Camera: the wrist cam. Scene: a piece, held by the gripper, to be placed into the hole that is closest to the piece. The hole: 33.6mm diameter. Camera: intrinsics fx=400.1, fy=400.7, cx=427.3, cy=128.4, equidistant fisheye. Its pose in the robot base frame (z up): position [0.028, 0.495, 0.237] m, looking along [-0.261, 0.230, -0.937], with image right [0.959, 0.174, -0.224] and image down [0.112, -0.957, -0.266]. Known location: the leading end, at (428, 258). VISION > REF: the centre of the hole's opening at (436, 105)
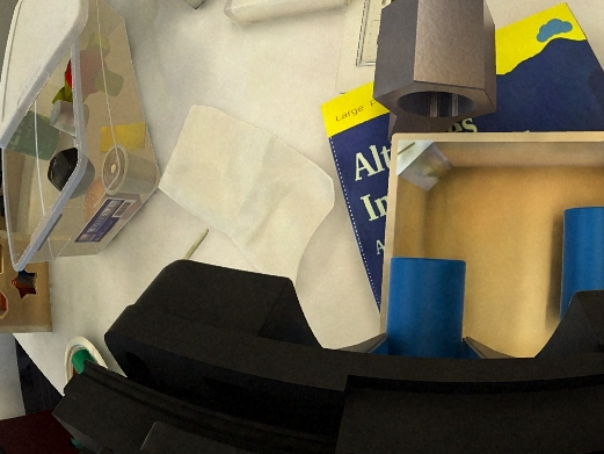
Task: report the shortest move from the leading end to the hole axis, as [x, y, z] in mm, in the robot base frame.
[0.0, 0.0, -2.3]
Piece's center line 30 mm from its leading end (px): (424, 334)
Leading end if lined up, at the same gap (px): (429, 258)
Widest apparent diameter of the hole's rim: 79 px
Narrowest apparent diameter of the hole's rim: 26 px
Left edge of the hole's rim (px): (396, 103)

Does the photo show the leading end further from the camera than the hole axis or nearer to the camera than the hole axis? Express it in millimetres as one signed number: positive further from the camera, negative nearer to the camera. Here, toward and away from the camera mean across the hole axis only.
-2.3

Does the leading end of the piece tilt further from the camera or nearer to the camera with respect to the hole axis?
Further

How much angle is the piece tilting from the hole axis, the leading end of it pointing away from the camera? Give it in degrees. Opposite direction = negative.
+4

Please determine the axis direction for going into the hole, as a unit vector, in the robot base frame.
[-0.13, 0.99, 0.00]
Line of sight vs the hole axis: 71 deg
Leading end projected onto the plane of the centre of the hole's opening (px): (435, 103)
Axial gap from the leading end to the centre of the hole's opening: 63.0 mm
